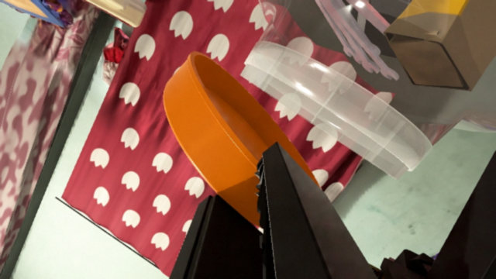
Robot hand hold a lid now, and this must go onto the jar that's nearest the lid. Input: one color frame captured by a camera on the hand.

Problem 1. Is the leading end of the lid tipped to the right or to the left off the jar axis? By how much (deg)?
16° right
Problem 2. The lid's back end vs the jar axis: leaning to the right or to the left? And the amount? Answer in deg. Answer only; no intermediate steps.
16° left
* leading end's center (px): (265, 127)
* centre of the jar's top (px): (311, 123)
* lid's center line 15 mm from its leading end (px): (247, 142)
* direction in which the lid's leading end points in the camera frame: [0.74, -0.62, -0.27]
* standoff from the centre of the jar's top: 17.0 mm
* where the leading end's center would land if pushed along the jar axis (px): (281, 103)
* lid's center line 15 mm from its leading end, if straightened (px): (252, 146)
